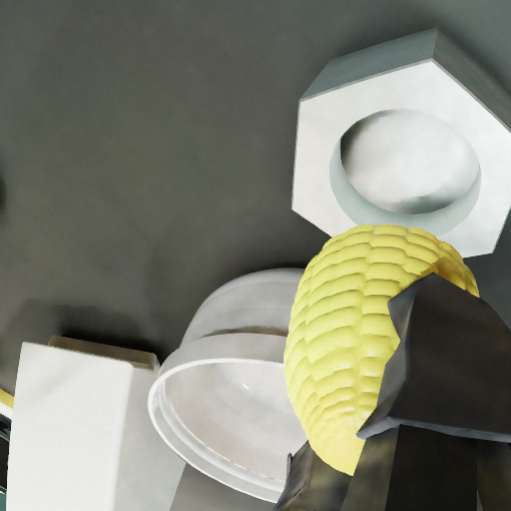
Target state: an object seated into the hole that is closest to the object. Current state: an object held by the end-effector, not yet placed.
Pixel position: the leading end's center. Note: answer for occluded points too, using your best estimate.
(388, 299)
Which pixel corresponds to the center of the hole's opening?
(403, 180)
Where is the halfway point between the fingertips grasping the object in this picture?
(387, 338)
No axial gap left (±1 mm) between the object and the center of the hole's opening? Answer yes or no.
no
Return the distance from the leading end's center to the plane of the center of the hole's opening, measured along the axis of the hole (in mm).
36 mm
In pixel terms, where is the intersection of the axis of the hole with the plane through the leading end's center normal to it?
(384, 273)
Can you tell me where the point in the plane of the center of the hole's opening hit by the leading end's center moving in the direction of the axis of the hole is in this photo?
(406, 203)
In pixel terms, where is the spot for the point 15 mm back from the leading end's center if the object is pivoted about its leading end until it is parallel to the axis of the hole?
(378, 356)
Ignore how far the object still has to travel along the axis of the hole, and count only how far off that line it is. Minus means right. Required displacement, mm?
2 mm
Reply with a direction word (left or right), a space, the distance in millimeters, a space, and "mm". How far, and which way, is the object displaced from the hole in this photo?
right 2 mm
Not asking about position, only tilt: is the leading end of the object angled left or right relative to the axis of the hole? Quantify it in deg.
left, 1 degree
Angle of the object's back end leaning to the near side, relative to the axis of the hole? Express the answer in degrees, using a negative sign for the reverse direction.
5
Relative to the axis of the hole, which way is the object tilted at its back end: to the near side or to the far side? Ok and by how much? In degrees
near side, 5 degrees
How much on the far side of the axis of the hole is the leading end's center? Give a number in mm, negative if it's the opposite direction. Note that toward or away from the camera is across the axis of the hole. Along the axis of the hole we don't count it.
7
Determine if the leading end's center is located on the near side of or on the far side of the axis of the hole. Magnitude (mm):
far side, 7 mm
